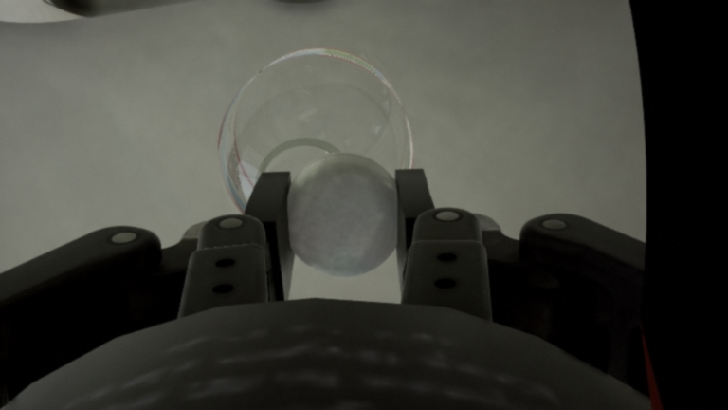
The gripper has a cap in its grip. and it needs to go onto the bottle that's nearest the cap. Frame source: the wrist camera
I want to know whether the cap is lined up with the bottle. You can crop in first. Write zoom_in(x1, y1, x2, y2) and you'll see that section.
zoom_in(190, 40, 510, 360)
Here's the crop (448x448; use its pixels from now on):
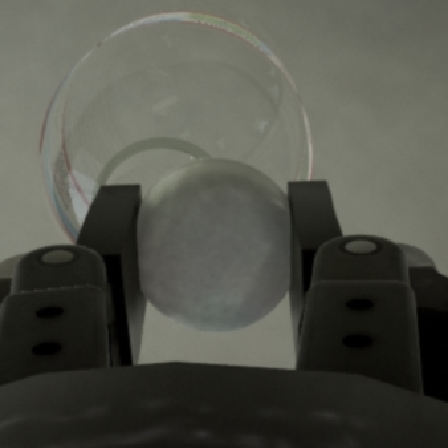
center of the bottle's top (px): x=159, y=222
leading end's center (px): x=216, y=236
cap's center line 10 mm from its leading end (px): x=214, y=253
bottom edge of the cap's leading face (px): x=216, y=313
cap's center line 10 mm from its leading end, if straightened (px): x=214, y=252

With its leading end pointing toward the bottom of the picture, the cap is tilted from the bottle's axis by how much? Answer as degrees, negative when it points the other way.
-1.0

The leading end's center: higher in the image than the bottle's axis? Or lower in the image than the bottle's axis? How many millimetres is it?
0.5 mm higher
